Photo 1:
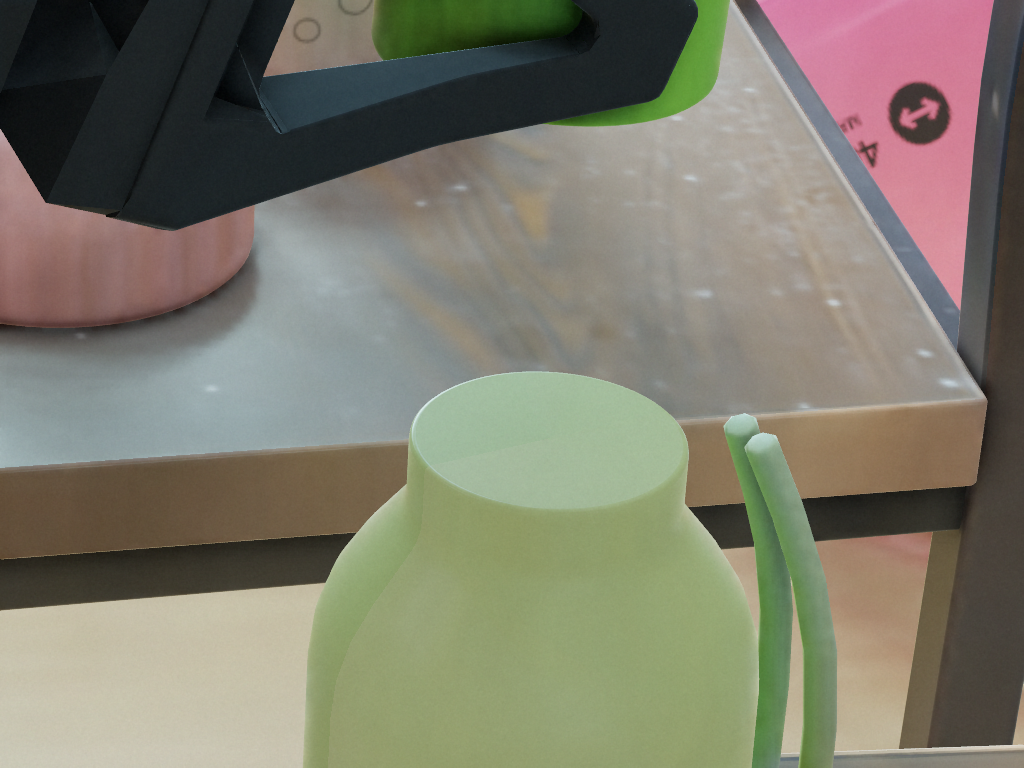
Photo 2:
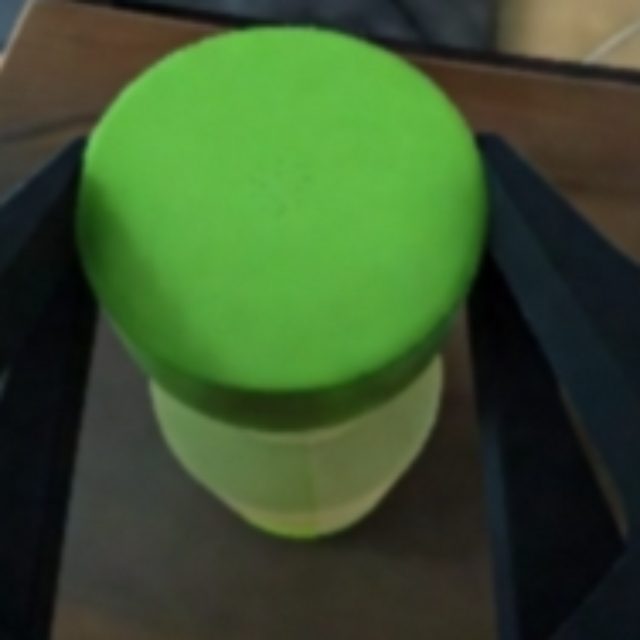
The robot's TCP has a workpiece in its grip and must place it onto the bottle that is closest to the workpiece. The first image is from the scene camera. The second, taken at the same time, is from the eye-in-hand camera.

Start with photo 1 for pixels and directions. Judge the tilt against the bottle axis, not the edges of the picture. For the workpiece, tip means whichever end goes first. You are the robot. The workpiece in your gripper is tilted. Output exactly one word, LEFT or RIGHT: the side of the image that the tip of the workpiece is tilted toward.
LEFT
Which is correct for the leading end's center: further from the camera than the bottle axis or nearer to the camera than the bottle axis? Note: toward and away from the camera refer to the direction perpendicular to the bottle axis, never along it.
Nearer
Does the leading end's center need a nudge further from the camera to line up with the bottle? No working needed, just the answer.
Yes
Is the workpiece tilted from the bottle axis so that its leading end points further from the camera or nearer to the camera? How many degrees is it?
Nearer, 1.3°
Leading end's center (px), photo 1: [544, 55]
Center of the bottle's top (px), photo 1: [549, 437]
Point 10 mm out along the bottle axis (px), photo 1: [553, 378]
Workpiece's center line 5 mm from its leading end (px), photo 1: [548, 21]
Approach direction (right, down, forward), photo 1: [-0.05, 0.87, 0.49]
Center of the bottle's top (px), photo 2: [292, 336]
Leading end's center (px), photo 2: [284, 261]
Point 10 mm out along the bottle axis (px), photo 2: [291, 324]
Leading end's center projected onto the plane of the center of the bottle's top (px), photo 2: [294, 358]
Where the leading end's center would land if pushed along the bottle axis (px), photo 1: [520, 443]
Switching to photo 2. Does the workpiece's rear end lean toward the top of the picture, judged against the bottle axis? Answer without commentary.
Yes
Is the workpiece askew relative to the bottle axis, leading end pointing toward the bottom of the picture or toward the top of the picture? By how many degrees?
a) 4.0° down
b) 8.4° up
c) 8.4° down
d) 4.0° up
a
